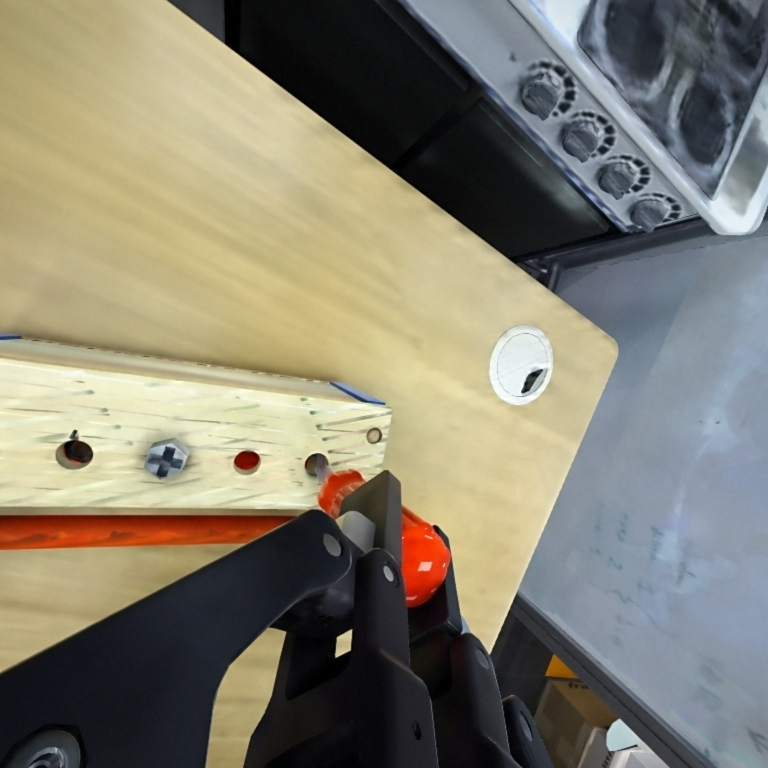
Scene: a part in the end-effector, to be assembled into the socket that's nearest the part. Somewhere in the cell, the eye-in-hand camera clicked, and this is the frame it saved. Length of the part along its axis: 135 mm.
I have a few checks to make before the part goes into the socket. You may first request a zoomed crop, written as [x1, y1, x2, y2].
[280, 420, 380, 520]
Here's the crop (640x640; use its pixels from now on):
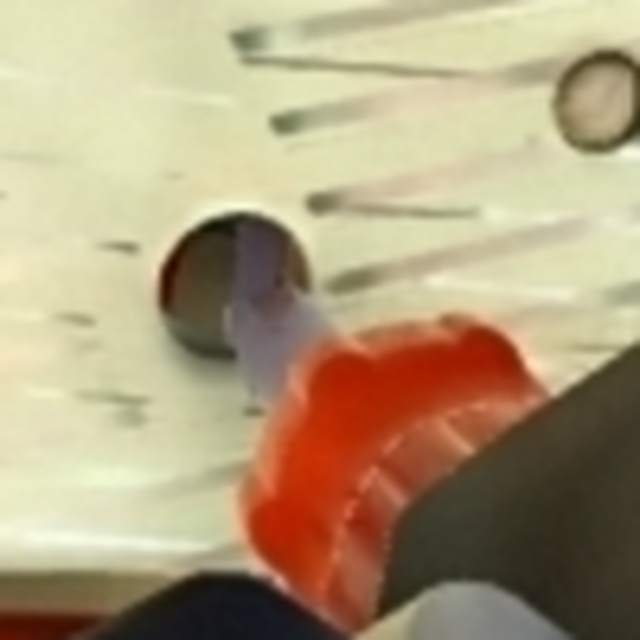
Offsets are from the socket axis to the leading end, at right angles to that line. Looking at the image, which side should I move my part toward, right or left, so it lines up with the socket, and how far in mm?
Left, 1 mm
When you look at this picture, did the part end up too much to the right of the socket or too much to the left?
right
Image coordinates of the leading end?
(251,314)
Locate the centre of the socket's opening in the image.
(234,286)
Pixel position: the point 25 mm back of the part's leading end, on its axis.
(311,377)
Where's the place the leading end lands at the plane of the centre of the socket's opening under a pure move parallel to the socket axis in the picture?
(248,309)
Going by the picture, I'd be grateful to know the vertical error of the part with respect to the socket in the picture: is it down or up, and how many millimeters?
Down, 2 mm
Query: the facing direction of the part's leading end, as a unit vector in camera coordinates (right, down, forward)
[-0.37, -0.01, 0.93]
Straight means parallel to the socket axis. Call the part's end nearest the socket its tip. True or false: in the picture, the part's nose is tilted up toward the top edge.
False
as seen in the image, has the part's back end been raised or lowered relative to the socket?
it's been raised.
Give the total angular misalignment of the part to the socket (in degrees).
8°
